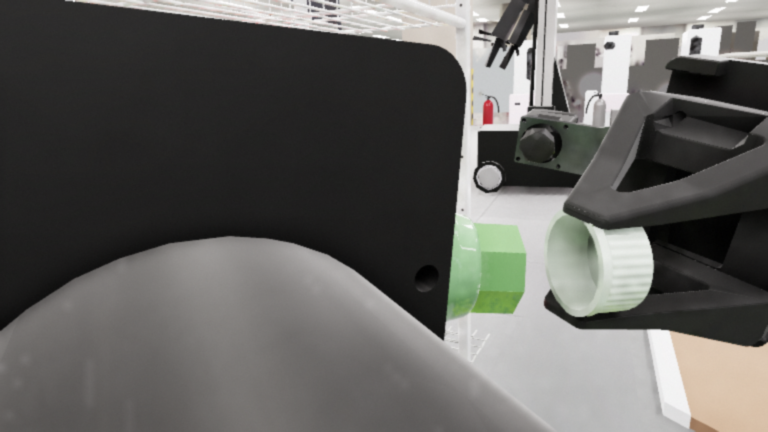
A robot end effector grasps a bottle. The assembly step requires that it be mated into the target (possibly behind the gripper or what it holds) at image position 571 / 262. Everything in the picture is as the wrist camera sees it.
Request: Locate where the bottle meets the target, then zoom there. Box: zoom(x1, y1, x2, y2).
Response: zoom(400, 110, 660, 370)
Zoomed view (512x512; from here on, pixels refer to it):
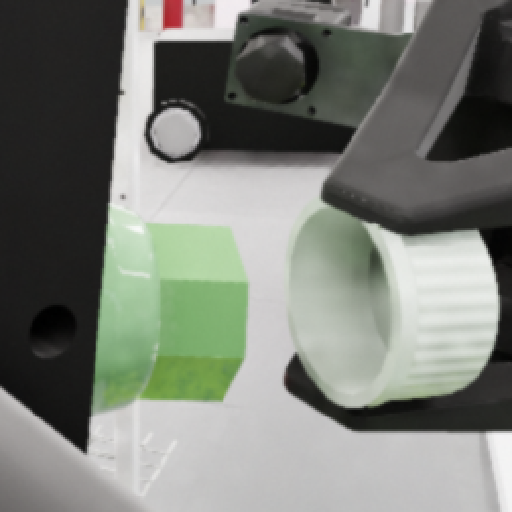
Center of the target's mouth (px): (337, 299)
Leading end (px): (213, 310)
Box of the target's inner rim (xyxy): [290, 206, 393, 394]
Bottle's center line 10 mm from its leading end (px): (147, 307)
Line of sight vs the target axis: 60°
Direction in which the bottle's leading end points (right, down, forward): [0.99, 0.05, 0.12]
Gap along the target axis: 19.7 mm
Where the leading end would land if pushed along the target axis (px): (335, 299)
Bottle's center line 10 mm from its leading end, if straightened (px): (148, 316)
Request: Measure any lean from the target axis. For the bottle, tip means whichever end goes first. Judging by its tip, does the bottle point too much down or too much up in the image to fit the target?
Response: down
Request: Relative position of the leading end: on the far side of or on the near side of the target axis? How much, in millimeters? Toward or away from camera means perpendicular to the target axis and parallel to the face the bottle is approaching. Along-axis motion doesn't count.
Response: 0.5 mm to the far side
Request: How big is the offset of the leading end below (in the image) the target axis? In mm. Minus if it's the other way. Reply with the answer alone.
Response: -0.1
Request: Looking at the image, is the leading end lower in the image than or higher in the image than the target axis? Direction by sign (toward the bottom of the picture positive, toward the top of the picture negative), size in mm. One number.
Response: -0.1
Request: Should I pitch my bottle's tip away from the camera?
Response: Yes.
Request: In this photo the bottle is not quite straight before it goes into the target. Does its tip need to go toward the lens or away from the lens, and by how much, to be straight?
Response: Away from the lens, 2°
